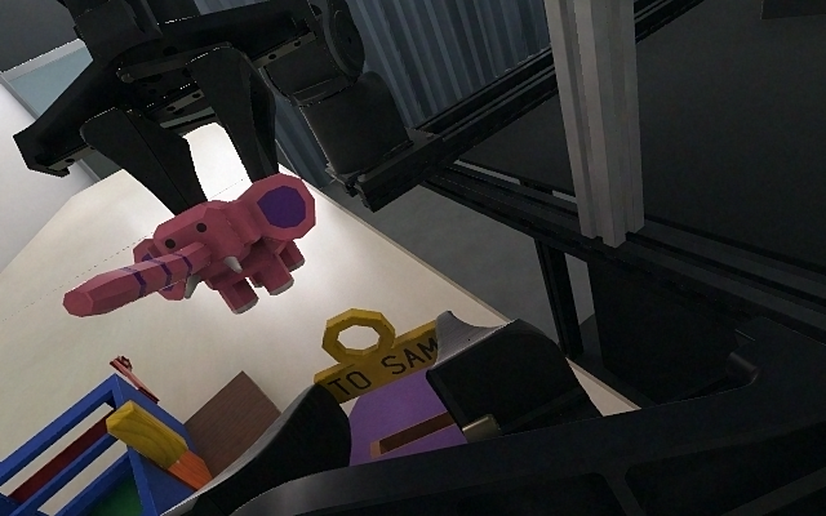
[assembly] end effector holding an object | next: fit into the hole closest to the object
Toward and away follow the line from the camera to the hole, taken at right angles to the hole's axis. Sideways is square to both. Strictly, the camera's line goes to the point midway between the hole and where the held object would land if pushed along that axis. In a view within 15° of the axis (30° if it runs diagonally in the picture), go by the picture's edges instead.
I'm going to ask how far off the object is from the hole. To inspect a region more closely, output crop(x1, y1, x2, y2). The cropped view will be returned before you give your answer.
crop(290, 216, 590, 516)
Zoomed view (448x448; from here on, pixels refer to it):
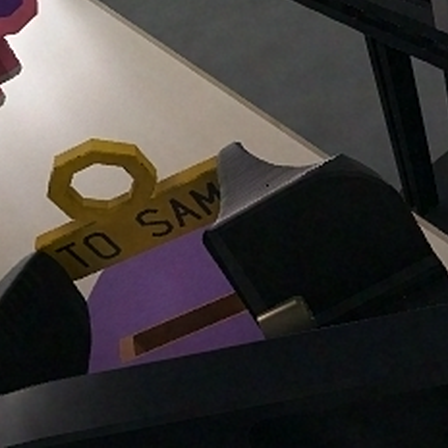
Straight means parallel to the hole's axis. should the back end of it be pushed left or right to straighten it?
right
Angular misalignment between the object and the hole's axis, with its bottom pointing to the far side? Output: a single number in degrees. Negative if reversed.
1
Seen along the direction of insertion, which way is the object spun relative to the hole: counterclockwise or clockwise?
It's spun clockwise.
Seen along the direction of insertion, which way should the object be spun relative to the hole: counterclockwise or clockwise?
It should be spun counterclockwise.
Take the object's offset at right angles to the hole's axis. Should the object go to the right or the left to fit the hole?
It should go to the right.
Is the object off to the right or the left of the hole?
It's off to the left.
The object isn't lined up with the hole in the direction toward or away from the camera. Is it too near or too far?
Too far
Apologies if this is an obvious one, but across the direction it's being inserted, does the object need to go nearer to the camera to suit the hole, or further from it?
nearer
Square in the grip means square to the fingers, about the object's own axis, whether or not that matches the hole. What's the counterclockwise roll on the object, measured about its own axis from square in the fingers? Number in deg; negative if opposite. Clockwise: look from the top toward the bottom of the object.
-7
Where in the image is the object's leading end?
[158, 240]
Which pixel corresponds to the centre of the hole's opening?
[222, 308]
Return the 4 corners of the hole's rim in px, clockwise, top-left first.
[132, 335], [308, 261], [316, 280], [135, 356]
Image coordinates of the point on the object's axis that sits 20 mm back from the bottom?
[115, 196]
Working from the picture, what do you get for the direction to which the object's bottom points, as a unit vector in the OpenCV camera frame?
[0.47, 0.67, 0.57]
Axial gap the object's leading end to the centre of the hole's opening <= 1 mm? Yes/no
no
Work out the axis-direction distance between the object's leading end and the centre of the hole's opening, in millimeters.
28.3
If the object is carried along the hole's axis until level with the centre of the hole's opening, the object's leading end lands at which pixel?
[200, 300]
